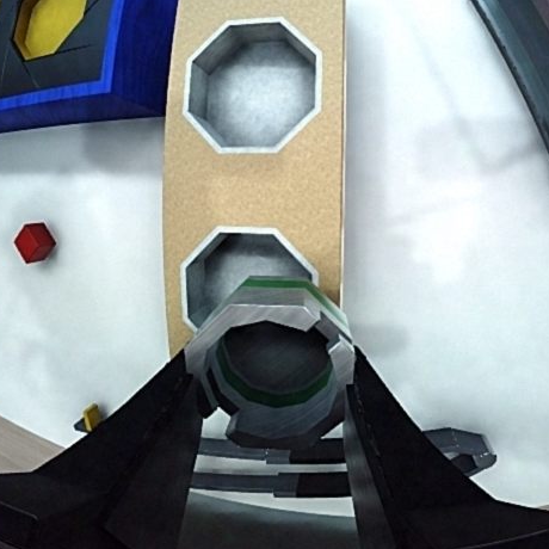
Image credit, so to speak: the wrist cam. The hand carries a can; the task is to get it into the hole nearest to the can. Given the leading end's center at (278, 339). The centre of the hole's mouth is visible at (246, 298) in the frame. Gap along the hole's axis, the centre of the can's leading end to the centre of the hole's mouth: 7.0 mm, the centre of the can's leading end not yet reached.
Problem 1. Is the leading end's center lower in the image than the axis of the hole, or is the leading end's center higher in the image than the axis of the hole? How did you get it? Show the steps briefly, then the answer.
Leading end at (278, 339), hole at (246, 298)
Gap along the axis ≈ 7.0 mm
Pushed straight in, it lands at (282, 331)
Its miss has a component of 32.0 px down in the image
Scale that way ≈ 2.86 px/mm
Offset = 32.0 / 2.86 = 11.2 mm
Answer: Lower

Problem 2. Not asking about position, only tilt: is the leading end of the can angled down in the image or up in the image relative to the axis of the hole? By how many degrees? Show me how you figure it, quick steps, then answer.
Leading end at (278, 339)
30 mm back along its center line: (268, 384)
If it were straight, that would be at (256, 381)
The difference has a component of 2.2 px down in the image
At about 3.55 px/mm, that's 2.2 / 3.55 = 0.6 mm
Its back end leans asin(0.6 / 30) = 1° that way, so its leading end points up in the image
Answer: Up, 1°

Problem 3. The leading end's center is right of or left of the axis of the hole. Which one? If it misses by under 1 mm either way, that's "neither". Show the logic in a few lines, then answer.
Leading end at (278, 339), hole at (246, 298)
Gap along the axis ≈ 7.0 mm
Pushed straight in, it lands at (282, 331)
Its miss has a component of 35.2 px right
Scale that way ≈ 2.95 px/mm
Offset = 35.2 / 2.95 = 11.9 mm
Answer: Right

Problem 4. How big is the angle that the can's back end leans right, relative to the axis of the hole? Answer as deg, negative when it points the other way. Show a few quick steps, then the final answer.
Leading end at (278, 339)
30 mm back along its center line: (268, 384)
If it were straight, that would be at (256, 381)
The difference has a component of 11.3 px right
At about 4.02 px/mm, that's 11.3 / 4.02 = 2.8 mm
Its back end leans asin(2.8 / 30) = 5° that way, so its leading end points left
Answer: 5

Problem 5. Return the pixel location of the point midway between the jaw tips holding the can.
(275, 357)

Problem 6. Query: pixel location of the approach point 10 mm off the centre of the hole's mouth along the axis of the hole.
(238, 306)

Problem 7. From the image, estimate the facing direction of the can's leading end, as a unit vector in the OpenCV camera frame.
[-0.03, -0.05, 1.00]

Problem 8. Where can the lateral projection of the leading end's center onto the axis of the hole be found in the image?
(240, 303)
